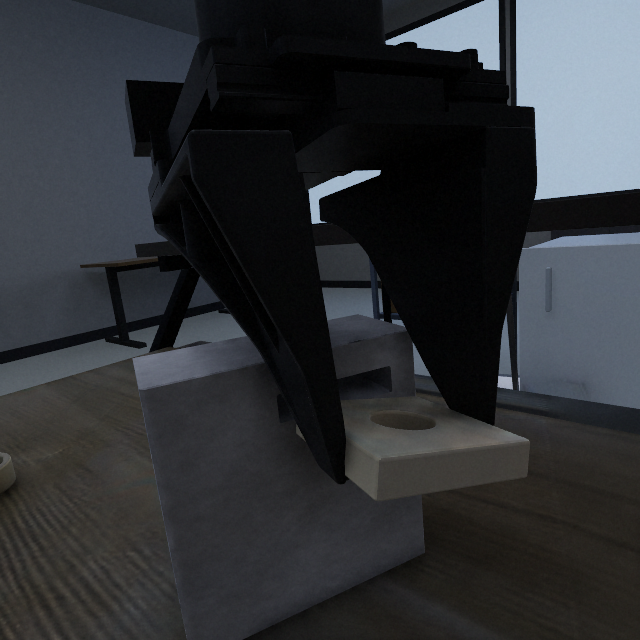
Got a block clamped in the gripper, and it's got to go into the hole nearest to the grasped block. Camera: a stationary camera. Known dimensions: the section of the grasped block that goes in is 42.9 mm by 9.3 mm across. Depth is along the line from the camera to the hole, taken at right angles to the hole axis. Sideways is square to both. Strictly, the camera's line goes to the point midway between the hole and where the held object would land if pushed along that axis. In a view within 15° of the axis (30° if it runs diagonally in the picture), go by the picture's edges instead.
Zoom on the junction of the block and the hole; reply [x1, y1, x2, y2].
[240, 230, 550, 540]
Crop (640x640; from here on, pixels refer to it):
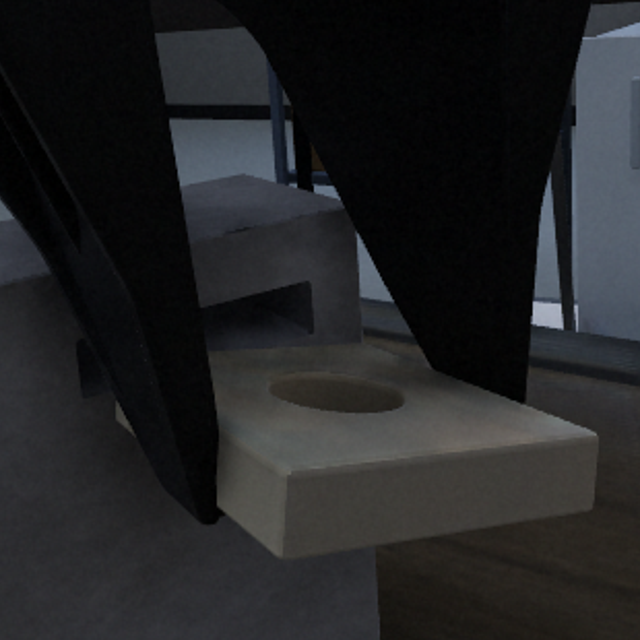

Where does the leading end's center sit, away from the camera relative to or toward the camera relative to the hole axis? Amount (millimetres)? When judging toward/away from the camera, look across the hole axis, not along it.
away, 1.4 mm

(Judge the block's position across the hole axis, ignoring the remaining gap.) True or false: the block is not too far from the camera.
False

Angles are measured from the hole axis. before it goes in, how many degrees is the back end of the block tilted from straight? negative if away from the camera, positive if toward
+3.4°

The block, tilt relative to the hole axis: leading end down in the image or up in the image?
down

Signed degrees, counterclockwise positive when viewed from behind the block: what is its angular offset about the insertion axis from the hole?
-11.4

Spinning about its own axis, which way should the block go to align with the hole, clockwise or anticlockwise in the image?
It should go anticlockwise.

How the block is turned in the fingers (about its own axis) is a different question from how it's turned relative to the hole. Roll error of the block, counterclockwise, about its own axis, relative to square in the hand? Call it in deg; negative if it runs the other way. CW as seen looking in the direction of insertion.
-10.5
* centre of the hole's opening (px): (202, 336)
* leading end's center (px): (246, 378)
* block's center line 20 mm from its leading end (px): (320, 418)
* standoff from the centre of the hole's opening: 14.2 mm
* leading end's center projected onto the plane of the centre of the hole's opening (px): (203, 349)
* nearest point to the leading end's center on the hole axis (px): (245, 364)
